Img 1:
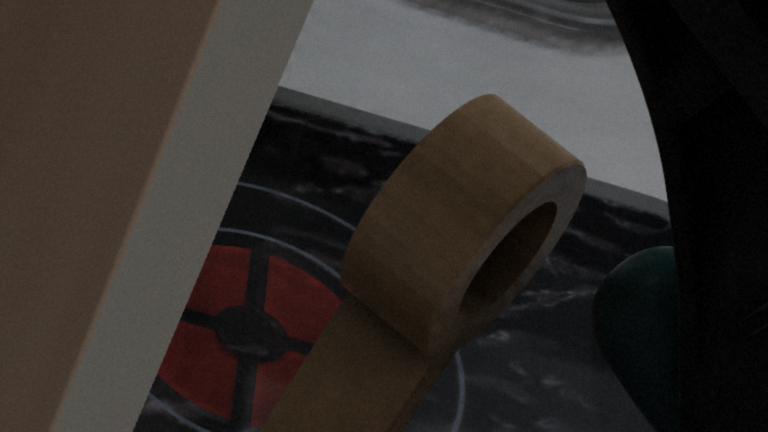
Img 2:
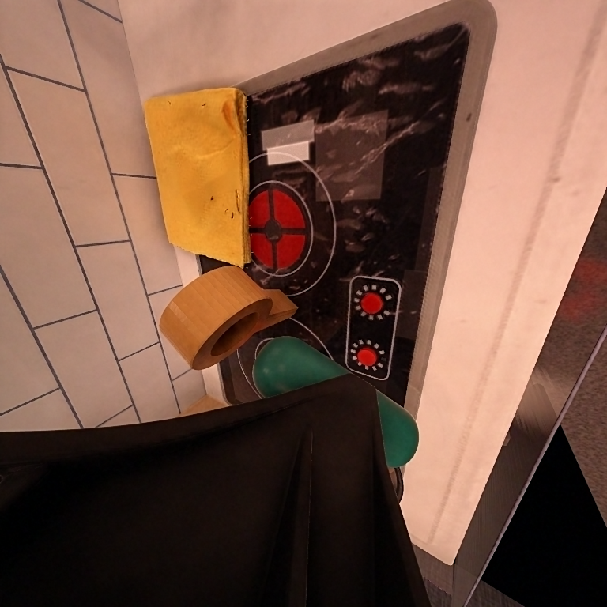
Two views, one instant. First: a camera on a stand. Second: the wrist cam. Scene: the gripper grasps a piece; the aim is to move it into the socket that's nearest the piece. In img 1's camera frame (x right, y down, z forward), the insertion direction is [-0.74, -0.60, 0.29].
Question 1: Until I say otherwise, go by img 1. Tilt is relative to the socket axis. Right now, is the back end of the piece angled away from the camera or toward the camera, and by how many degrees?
Away from the camera, 11 degrees
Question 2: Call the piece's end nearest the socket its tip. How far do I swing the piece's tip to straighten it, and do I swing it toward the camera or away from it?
11°, away from the camera
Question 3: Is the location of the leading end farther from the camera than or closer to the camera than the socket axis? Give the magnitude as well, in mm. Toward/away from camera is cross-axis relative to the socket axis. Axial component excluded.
farther, 4.6 mm
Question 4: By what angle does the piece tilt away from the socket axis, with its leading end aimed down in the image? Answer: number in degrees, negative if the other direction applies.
-13
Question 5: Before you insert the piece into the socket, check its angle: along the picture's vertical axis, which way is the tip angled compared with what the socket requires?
Up
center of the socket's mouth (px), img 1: (508,261)
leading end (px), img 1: (620,263)
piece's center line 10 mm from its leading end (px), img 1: (654,307)
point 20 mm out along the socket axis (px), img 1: (593,330)
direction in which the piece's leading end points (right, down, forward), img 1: [-0.61, -0.79, 0.08]
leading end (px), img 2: (259,352)
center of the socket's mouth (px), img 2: (236,334)
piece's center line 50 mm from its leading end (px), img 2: (366,419)
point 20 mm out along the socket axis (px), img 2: (267,367)
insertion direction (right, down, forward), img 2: [-0.71, -0.68, 0.18]
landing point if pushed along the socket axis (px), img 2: (233,324)
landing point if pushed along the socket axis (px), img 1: (555,212)
